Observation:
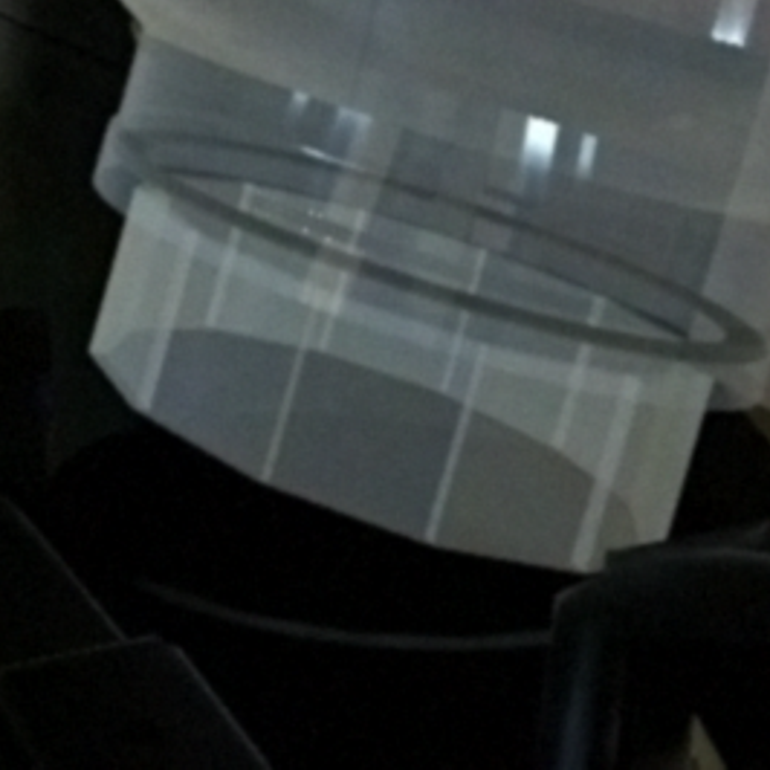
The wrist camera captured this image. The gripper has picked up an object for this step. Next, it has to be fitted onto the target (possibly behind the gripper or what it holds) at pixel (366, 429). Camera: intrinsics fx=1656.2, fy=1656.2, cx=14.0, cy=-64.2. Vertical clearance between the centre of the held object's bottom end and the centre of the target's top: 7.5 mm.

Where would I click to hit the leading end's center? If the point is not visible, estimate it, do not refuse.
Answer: (355, 507)
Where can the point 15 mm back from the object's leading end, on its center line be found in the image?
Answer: (351, 678)
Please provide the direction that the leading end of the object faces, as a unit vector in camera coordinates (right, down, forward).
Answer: [0.02, -1.00, -0.02]
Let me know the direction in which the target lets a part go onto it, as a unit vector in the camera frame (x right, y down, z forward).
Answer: [0.27, -0.96, -0.04]
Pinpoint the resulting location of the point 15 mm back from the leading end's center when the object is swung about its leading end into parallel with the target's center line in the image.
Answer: (308, 670)
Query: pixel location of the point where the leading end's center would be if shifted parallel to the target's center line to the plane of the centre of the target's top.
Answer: (379, 425)
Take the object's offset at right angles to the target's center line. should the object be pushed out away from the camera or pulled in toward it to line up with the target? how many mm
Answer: pulled in toward the camera, 2.7 mm
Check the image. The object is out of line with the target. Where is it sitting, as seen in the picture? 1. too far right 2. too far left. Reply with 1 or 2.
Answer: 1
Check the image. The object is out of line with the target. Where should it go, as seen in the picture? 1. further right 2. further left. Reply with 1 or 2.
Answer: 2
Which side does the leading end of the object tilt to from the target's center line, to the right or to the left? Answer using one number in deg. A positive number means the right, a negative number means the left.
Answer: -14
